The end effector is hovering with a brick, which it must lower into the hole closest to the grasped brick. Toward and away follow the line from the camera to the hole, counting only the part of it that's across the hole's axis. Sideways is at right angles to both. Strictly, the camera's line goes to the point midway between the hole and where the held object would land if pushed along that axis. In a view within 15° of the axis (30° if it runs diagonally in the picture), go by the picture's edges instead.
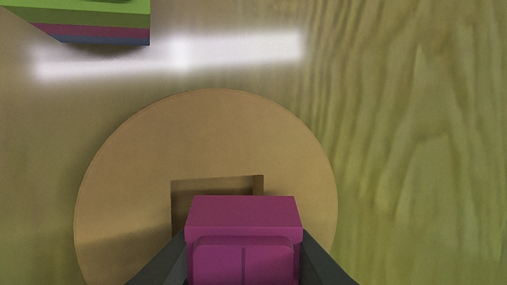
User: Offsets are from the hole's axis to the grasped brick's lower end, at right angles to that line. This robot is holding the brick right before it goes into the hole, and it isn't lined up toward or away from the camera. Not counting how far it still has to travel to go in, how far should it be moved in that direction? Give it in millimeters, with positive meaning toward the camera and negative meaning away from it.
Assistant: +5.7 mm
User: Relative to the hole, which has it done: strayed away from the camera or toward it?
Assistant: away
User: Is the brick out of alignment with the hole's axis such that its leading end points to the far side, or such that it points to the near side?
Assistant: Near side
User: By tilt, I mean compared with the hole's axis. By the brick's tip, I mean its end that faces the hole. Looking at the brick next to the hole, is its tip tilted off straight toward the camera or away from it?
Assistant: Its tip is tilted off toward the camera.
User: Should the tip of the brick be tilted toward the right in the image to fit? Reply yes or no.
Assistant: no
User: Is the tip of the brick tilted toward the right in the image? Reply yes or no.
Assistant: yes
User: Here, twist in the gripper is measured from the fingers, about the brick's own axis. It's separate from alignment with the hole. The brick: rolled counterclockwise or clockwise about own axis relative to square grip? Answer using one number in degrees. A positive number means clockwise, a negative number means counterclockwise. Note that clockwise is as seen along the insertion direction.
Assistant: 0
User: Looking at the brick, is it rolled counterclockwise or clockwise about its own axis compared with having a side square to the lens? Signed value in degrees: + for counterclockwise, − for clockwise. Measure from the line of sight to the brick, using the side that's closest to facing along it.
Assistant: 0
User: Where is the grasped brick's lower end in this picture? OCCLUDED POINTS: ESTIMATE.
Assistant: (243, 239)
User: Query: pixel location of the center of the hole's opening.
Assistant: (219, 222)
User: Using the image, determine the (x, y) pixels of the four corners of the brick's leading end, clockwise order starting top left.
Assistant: (194, 195), (294, 195), (289, 280), (196, 279)
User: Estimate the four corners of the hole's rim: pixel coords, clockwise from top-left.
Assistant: (170, 180), (263, 174), (263, 261), (172, 272)
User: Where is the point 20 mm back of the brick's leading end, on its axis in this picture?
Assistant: (243, 279)
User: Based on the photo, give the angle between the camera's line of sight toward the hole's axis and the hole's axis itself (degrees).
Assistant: 22°
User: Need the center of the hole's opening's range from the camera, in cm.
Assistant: 13.0 cm
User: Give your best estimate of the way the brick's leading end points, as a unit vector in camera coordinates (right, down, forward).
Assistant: [-0.02, -0.30, 0.95]
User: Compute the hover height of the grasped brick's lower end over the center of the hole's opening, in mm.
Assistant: 9.6 mm
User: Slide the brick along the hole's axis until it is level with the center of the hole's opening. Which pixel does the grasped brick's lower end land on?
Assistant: (237, 229)
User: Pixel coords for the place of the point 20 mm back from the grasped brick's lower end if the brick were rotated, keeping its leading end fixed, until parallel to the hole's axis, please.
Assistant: (261, 266)
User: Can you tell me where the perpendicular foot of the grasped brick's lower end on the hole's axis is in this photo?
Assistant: (224, 232)
